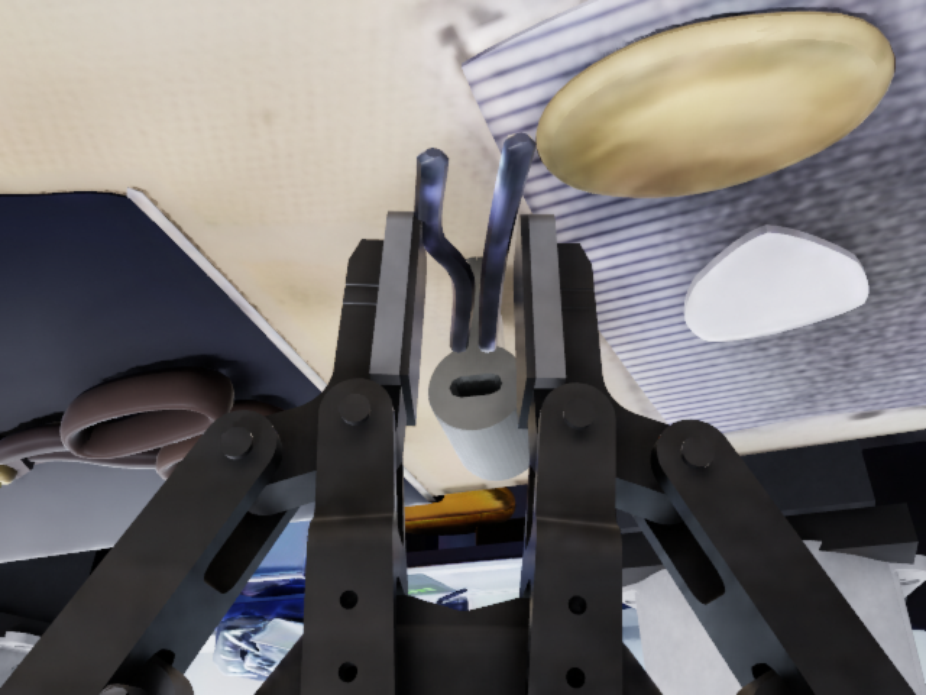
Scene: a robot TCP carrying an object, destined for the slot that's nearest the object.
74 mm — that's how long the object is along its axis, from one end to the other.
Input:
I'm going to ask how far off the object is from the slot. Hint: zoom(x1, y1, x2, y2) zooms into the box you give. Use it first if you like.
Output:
zoom(350, 250, 530, 430)
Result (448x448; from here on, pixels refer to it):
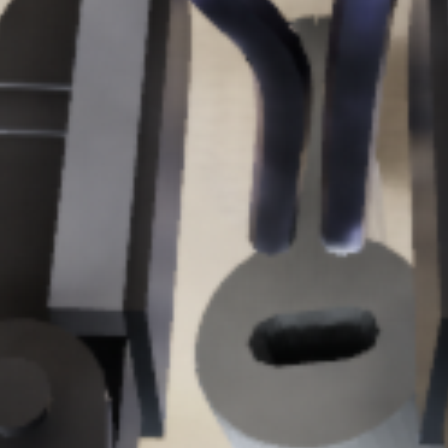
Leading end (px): (306, 244)
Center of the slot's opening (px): (313, 336)
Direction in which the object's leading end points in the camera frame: [-0.04, 0.48, 0.88]
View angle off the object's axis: 29°
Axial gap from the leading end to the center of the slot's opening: 13.4 mm
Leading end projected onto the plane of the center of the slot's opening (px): (331, 308)
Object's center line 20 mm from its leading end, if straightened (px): (261, 134)
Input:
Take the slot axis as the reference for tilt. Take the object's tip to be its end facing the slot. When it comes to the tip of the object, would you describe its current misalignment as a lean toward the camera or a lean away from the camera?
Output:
Away
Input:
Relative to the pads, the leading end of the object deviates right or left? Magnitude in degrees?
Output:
2° left
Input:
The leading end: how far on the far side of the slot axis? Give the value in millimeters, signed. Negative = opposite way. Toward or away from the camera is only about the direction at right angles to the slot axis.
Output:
2.4
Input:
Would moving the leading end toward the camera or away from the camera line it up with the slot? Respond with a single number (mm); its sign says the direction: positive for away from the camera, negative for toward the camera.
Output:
-2.4
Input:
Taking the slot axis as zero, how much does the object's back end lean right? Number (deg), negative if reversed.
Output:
13
